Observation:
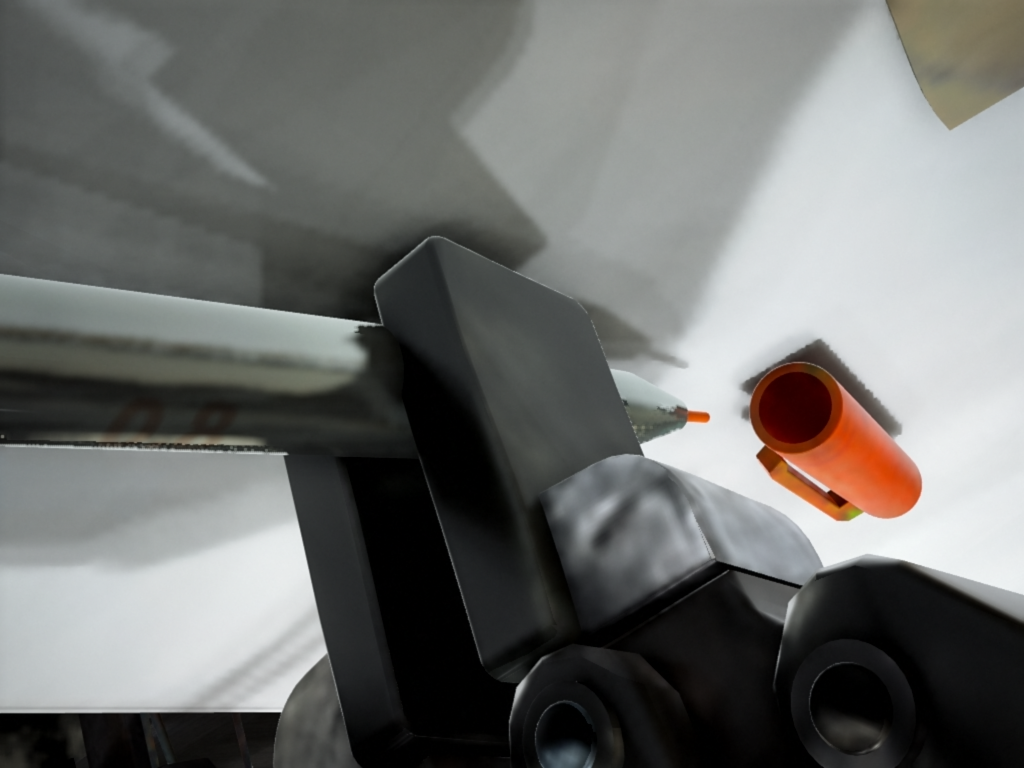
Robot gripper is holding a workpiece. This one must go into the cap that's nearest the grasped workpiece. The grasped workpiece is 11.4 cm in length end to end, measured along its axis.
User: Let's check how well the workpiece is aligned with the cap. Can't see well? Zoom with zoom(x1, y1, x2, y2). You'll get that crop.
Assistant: zoom(570, 230, 900, 560)
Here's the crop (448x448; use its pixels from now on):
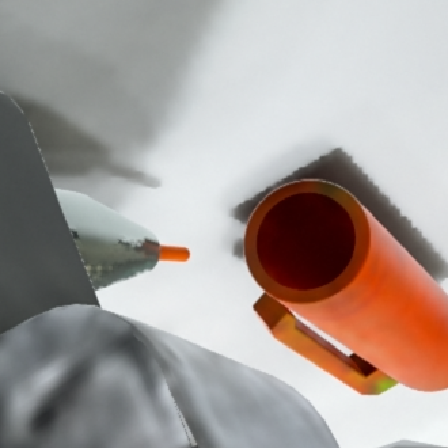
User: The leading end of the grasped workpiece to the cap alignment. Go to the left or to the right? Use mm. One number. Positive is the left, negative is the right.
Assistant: -7.2
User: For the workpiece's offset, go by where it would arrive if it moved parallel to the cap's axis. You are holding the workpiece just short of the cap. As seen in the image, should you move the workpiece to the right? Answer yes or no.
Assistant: Yes
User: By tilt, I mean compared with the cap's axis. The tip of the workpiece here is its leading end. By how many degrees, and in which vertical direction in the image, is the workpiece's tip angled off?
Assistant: 9° up
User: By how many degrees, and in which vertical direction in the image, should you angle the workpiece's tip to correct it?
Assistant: 9° down
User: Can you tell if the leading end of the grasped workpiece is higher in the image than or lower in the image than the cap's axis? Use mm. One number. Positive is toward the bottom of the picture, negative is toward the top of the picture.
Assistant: 3.8
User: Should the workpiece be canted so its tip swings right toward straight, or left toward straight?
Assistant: Left
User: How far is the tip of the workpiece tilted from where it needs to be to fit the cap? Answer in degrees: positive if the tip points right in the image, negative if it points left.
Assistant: +9°
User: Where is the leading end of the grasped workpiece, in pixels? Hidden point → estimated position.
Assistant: (183, 254)
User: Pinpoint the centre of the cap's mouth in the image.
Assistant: (305, 241)
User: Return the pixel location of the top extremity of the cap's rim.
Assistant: (302, 192)
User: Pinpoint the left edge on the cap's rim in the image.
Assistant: (256, 246)
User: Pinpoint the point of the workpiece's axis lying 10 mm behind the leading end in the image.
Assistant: (128, 250)
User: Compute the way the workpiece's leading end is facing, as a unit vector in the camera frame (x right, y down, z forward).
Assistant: [0.59, 0.06, 0.80]
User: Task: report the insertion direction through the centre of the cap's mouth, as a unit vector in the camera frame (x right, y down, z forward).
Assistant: [0.47, 0.24, 0.85]
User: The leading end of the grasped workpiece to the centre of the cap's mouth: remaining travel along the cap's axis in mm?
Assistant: 14.9 mm
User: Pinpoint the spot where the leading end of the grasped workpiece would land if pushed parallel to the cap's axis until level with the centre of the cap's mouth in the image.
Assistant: (234, 287)
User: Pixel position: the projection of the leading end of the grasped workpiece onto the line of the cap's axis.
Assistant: (259, 203)
